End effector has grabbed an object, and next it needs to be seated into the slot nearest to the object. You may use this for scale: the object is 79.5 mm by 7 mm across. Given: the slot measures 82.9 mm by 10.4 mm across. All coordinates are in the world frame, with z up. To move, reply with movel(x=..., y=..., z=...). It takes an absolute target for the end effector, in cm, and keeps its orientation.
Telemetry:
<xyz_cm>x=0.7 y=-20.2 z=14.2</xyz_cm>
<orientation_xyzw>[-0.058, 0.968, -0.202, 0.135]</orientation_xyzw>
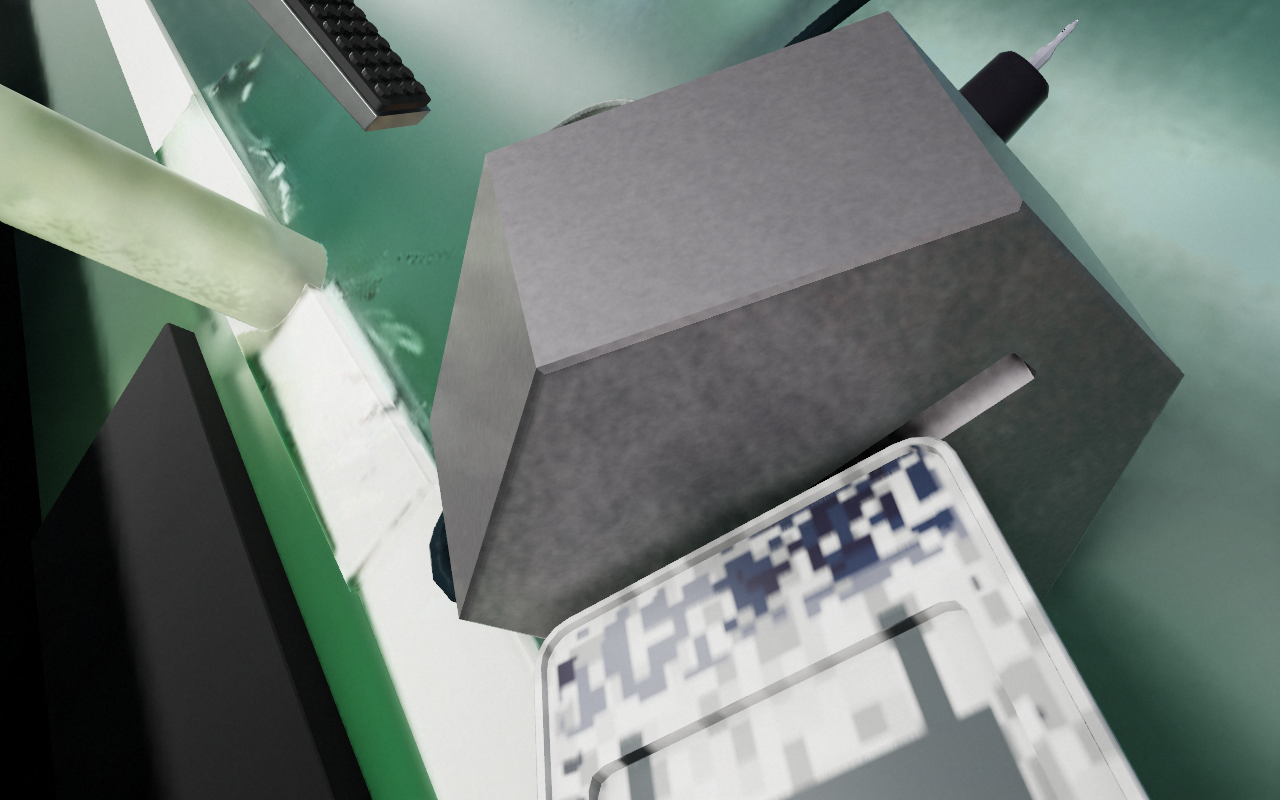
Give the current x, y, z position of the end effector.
x=0.7 y=-20.2 z=14.2

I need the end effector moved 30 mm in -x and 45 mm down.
movel(x=-2.3, y=-20.2, z=9.7)
